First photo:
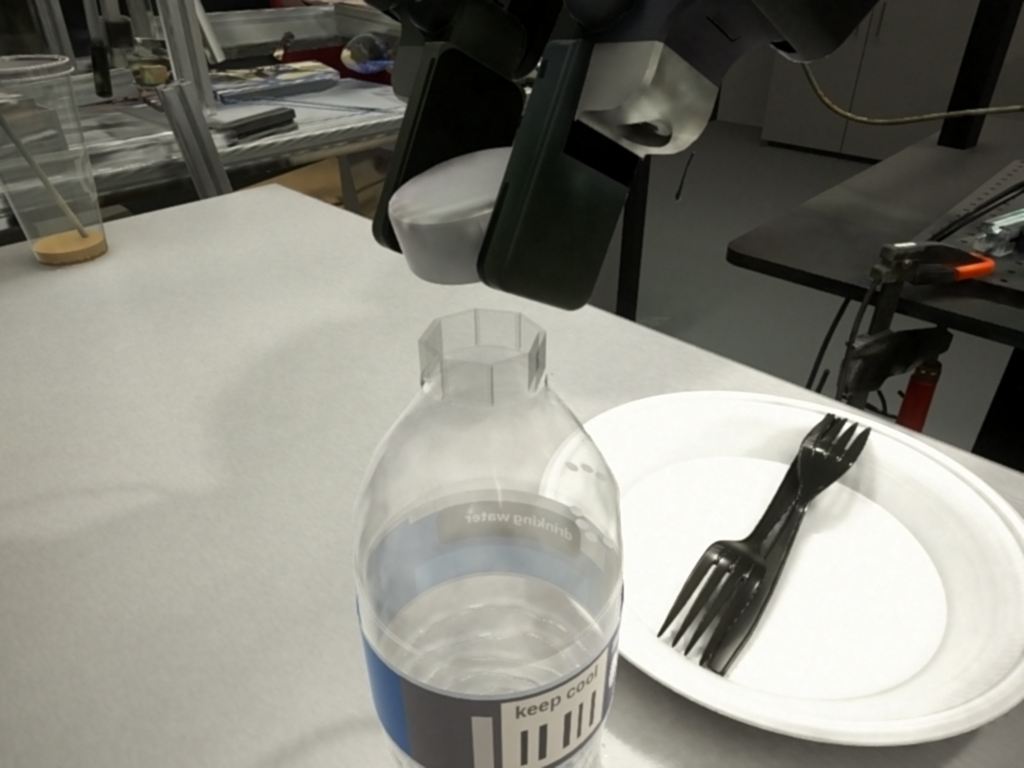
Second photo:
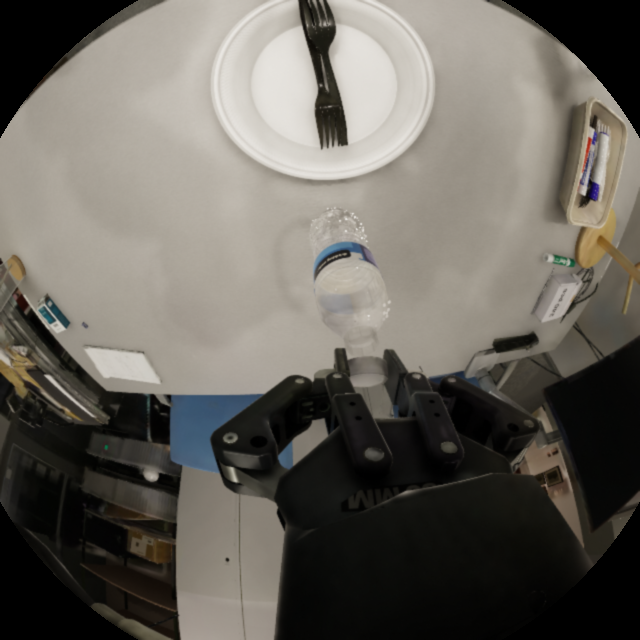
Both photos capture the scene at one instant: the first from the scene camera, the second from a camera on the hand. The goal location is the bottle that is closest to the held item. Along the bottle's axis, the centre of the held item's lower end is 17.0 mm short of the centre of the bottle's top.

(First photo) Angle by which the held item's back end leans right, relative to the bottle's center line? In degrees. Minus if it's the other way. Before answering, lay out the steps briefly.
Leading end at (487, 243)
10 mm back along its center line: (472, 191)
If it were straight, that would be at (485, 188)
The difference has a component of 13.9 px left
At about 5.81 px/mm, that's 13.9 / 5.81 = 2.4 mm
Its back end leans asin(2.4 / 10) = 14° that way, so its leading end points right
=> -14
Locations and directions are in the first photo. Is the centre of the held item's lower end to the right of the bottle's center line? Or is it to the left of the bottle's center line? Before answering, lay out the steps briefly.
Leading end at (487, 243), bottle at (482, 335)
Gap along the axis ≈ 17.0 mm
Pushed straight on, it lands at (489, 327)
Its miss has a component of 7.0 px right
Scale that way ≈ 5.24 px/mm
Offset = 7.0 / 5.24 = 1.3 mm
=> right
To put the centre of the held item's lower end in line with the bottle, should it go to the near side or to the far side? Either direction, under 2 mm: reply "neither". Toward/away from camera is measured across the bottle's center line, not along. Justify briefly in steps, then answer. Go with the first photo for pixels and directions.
The first photo: leading end at (487, 243), bottle at (482, 335)
The second photo: leading end at (364, 364), bottle at (362, 346)
Let g be the gap along the axis, d the offset away from the first photo's camera, and s the offset to the right in the first photo
s ≈ 1.3 mm
In the first photo it looks 16.6 mm out along the axis: 0.88 g + 0.47 d = 16.6
In the second photo it looks 11.5 mm out along the axis: 0.8 g - 0.49 d - 0.36 s = 11.5
Solving: g = 17.0 mm, d = 3.4 mm
=> near side
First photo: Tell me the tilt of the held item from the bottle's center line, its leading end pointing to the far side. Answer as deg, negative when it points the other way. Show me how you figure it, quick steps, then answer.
If it were straight, the held item would be seen about 69° from end-on
It's seen about 65° from end-on
Its back end leans 69 - 65 = 4° to the near side, so its leading end points to the far side
=> 4
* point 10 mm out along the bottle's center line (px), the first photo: (481, 286)
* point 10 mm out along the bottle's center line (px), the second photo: (364, 358)
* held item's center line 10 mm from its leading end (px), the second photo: (365, 378)
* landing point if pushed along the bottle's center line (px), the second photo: (360, 344)
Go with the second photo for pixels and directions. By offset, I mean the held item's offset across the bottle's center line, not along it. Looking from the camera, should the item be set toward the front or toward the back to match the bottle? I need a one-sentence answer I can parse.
It should be set toward the back.
